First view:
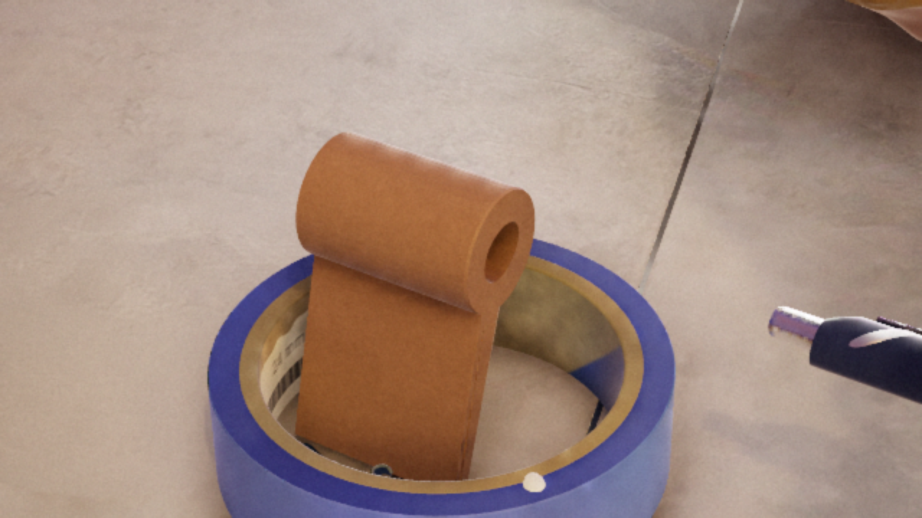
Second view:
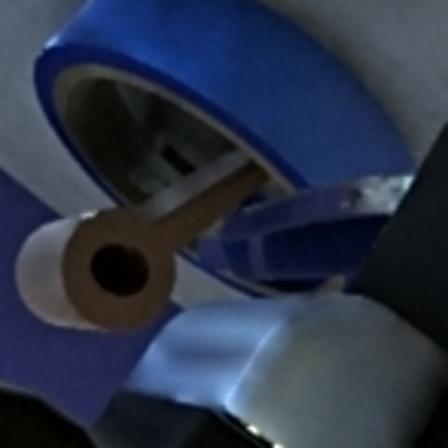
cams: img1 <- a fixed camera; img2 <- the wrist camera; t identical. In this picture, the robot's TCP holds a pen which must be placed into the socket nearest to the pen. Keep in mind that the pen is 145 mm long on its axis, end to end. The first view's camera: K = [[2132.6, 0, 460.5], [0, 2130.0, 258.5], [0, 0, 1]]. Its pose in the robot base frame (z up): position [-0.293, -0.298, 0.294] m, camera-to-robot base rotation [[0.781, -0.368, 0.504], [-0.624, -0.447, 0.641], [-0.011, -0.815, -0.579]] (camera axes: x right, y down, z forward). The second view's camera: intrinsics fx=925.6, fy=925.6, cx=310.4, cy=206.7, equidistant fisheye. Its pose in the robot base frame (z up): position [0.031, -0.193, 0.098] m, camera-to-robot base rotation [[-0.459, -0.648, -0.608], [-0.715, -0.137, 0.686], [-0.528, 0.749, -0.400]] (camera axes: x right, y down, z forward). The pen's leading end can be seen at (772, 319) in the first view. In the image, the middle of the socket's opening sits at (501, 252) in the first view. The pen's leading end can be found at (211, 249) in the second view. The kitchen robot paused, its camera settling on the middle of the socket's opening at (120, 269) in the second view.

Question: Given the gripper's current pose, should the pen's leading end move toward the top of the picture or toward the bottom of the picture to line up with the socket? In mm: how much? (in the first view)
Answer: down, 5 mm

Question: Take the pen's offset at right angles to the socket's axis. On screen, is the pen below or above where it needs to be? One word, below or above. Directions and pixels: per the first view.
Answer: above

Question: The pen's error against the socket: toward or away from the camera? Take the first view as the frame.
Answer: Away

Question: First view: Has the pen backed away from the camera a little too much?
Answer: Yes

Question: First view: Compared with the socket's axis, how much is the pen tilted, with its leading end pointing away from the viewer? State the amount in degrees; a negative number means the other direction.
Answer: -0.6
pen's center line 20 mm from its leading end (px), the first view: (872, 354)
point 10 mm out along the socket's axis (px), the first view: (545, 267)
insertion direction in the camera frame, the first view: [-0.85, -0.30, 0.44]
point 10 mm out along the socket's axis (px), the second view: (137, 268)
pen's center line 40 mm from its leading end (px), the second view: (361, 230)
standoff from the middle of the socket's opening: 56 mm
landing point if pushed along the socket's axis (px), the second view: (97, 261)
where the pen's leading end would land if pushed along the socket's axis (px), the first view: (514, 231)

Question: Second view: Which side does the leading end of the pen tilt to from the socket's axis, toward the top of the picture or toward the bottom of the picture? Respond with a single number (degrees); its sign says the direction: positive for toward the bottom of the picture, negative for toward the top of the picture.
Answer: 0.7

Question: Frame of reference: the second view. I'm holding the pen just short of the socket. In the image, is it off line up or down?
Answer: up

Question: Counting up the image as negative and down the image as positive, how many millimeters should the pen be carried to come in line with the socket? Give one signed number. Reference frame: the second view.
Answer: +2 mm
